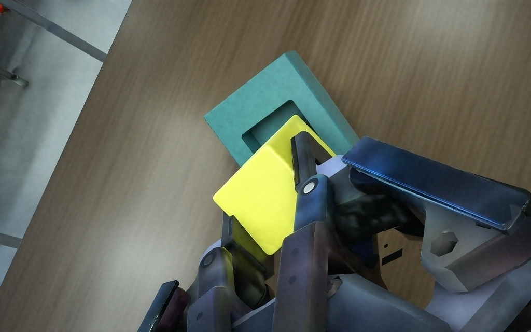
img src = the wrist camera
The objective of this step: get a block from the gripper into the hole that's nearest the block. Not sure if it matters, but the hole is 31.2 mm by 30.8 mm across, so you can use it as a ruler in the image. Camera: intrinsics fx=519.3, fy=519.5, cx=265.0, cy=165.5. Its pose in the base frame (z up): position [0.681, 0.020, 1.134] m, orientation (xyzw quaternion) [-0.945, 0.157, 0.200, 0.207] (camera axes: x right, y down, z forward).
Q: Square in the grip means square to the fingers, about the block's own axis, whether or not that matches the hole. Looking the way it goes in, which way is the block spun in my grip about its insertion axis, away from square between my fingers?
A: Counterclockwise
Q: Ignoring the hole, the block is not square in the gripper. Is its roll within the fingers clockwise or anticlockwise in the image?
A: Anticlockwise
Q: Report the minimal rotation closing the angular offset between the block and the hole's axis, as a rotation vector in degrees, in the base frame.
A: [-1, 0, 0]
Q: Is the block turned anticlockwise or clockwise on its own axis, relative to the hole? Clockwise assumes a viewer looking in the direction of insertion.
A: Anticlockwise
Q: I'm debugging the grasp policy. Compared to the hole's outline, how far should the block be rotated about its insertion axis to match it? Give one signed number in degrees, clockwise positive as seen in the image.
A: 8.2°
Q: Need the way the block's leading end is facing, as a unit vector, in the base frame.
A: [0.00, 0.61, -0.79]
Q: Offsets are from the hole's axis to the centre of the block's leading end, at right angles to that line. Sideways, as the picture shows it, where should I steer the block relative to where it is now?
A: Further left
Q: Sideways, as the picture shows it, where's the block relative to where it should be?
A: Too far right
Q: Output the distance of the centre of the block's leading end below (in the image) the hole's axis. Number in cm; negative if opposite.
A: +0.4
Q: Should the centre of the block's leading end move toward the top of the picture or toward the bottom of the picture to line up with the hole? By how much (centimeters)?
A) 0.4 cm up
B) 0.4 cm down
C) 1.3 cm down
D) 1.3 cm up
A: A
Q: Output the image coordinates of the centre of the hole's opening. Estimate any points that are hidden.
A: (284, 144)
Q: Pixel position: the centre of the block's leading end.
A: (296, 158)
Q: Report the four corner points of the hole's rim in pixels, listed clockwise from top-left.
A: (239, 136), (291, 98), (331, 153), (278, 188)
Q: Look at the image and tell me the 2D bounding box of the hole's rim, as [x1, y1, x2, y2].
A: [239, 98, 331, 188]
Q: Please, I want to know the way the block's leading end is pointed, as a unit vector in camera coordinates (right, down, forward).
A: [0.22, -0.27, 0.94]
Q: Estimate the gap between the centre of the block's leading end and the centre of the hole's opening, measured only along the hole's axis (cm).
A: 0.8
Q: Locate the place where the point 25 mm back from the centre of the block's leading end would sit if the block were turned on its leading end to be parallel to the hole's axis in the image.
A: (285, 173)
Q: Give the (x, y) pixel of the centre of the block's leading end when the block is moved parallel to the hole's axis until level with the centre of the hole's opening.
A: (299, 154)
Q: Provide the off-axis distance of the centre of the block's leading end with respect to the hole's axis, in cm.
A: 0.8
